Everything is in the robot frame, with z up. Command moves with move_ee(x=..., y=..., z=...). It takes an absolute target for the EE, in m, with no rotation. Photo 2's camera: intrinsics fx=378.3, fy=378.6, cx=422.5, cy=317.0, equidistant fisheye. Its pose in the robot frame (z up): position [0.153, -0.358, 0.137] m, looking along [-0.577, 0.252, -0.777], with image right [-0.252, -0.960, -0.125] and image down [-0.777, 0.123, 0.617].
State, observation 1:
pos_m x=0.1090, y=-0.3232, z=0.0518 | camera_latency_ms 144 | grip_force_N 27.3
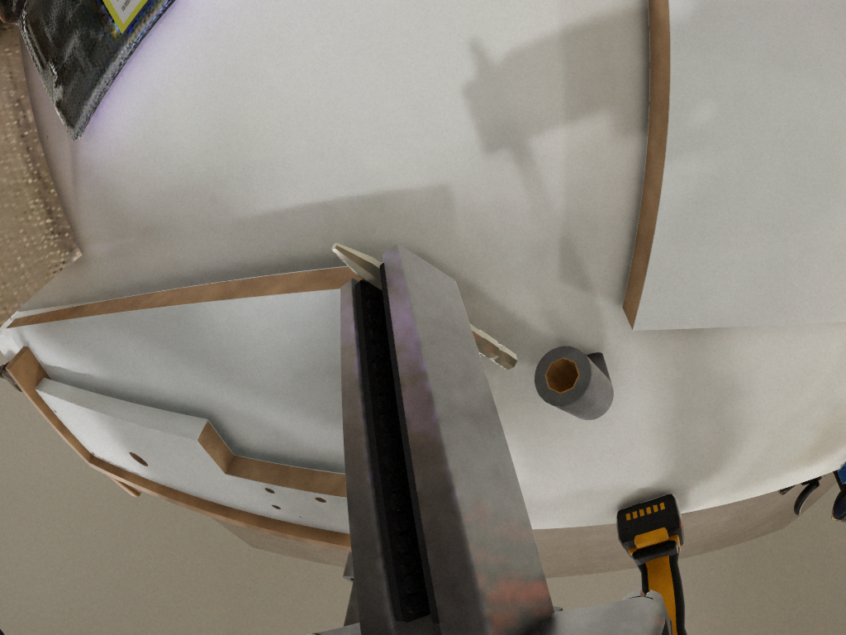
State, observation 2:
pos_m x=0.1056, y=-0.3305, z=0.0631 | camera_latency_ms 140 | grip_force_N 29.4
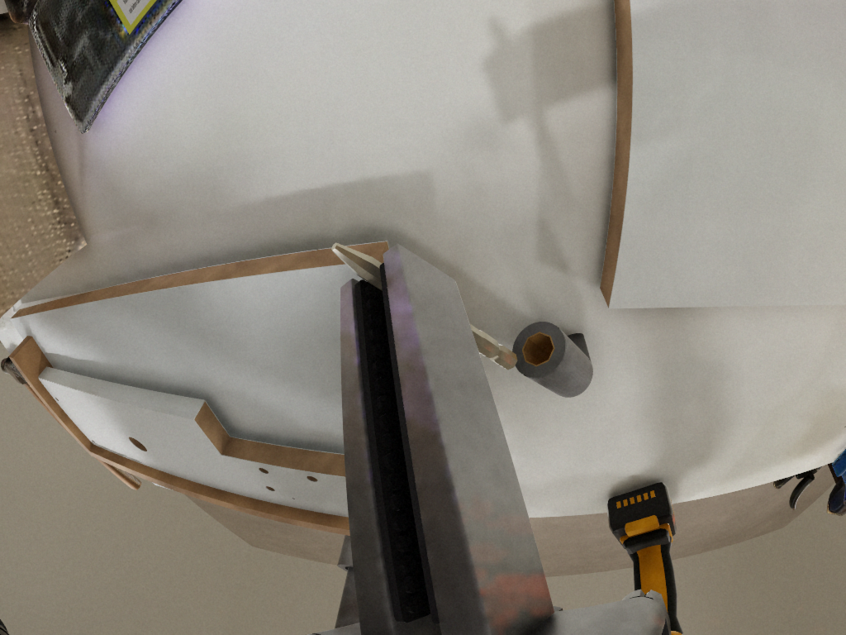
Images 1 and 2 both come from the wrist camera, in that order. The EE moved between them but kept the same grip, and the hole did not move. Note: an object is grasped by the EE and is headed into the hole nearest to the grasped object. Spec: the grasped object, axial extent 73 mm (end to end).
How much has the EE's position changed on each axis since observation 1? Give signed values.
x=-0.0034, y=-0.0073, z=0.0113

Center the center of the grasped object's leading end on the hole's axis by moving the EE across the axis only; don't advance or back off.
move_ee(x=0.1106, y=-0.3360, z=0.0578)
